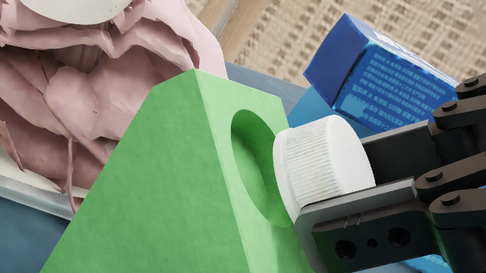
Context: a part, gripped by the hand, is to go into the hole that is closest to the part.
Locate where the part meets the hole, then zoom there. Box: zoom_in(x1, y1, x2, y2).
zoom_in(150, 3, 420, 273)
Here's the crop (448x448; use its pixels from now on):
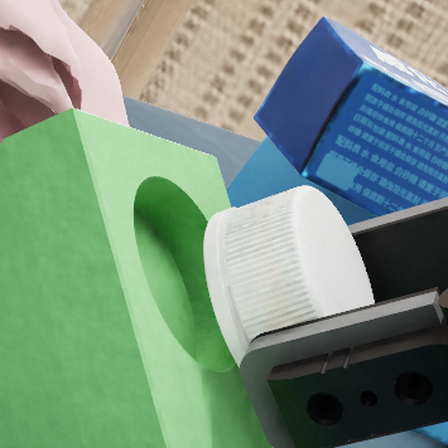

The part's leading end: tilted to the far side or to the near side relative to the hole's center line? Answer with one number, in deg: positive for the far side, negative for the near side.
0

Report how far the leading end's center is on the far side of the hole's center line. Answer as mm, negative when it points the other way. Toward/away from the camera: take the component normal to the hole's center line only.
8.7

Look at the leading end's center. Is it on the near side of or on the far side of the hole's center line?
far side

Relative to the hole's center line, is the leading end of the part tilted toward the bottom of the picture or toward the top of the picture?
up

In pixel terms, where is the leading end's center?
(251, 305)

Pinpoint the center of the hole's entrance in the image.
(190, 273)

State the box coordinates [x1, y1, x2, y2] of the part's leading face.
[202, 212, 296, 401]

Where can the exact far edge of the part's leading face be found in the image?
(282, 292)

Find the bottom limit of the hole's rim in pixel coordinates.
(228, 371)

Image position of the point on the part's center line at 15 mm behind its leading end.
(322, 281)

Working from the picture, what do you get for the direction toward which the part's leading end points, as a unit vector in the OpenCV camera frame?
[-0.86, 0.32, 0.39]

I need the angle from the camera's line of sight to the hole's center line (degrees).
67°

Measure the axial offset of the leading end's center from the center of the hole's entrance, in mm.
5.6 mm

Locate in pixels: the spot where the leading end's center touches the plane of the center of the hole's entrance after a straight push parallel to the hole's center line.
(225, 315)

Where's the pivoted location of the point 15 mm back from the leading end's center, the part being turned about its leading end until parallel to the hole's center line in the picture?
(321, 279)
